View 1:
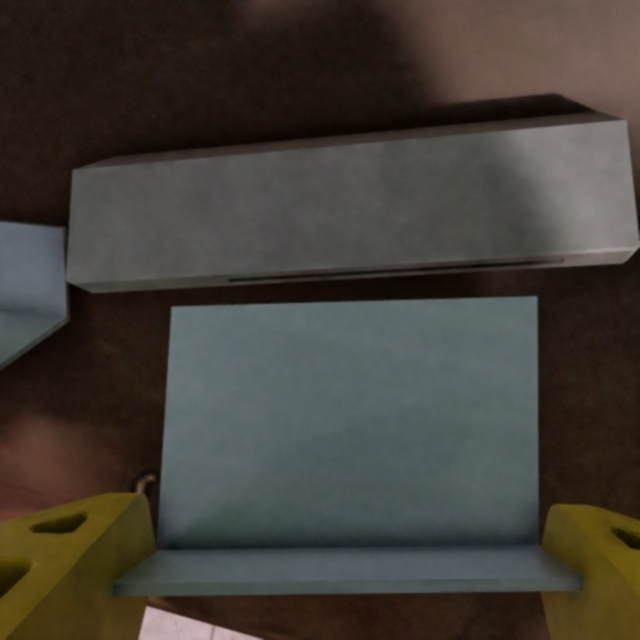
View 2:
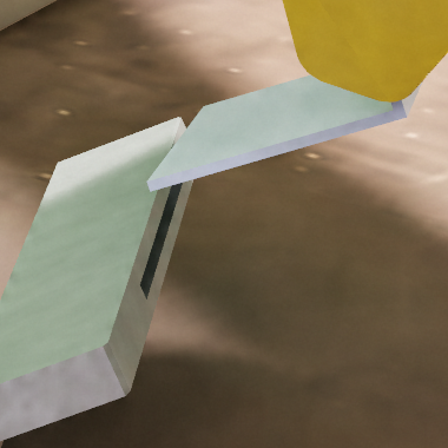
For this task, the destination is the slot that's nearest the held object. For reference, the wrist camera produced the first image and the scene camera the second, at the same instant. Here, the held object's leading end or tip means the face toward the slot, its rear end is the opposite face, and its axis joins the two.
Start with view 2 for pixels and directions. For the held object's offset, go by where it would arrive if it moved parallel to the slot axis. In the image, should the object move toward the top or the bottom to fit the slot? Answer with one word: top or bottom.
bottom
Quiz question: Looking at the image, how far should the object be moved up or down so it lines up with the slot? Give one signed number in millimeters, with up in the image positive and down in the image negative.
-9.8 mm
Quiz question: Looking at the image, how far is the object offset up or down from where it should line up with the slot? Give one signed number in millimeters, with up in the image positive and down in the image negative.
+9.8 mm
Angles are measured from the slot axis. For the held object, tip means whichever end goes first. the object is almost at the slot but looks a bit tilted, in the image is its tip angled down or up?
its tip is angled up.
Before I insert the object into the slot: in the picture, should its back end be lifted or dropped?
Lifted
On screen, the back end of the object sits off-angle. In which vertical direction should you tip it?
Up
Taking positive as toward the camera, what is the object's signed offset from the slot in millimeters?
+7.8 mm
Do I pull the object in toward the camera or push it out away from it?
Push it out away from the camera, 7.8 mm.
